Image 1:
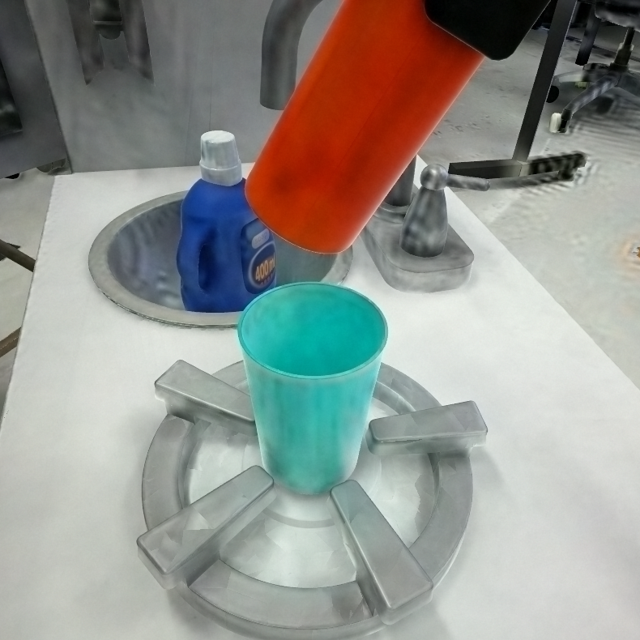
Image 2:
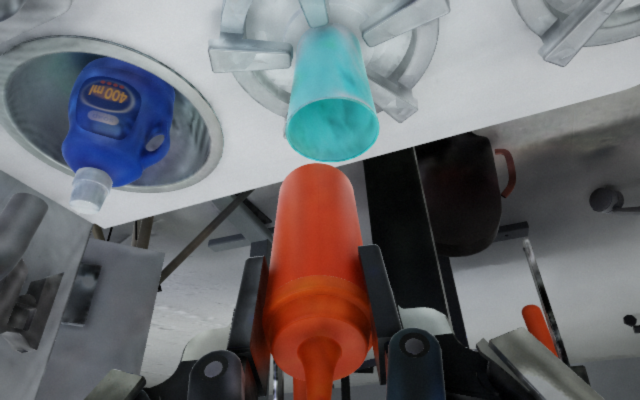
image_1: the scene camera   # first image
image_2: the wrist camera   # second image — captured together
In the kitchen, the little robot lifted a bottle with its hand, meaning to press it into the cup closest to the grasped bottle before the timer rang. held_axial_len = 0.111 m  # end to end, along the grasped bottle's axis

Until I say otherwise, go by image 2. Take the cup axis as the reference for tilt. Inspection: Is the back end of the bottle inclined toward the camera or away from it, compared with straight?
The back end is inclined 26° toward the camera.
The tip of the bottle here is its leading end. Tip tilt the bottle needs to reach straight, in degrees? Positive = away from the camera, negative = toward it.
-26°
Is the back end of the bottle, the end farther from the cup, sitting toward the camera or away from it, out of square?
Toward the camera
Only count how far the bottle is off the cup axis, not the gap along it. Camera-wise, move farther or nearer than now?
Nearer
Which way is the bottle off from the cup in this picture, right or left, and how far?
Left, 9.2 mm
